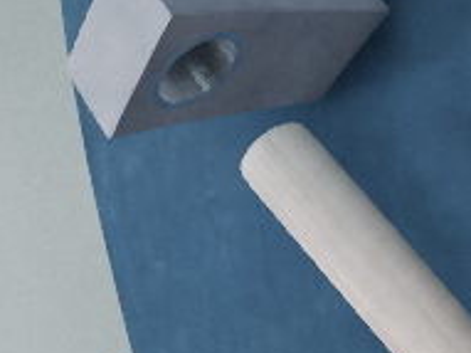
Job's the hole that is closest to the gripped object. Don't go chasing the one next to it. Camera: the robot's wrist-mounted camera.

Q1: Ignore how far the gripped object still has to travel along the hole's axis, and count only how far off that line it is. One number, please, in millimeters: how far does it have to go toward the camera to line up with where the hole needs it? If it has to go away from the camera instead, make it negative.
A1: +3.1 mm
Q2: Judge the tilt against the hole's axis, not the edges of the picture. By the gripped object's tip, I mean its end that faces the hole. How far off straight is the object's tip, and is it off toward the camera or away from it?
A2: 3°, toward the camera
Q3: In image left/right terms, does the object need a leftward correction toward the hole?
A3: Yes
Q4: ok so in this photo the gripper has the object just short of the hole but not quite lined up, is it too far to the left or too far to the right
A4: too far to the right
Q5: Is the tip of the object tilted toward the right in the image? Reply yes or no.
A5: no
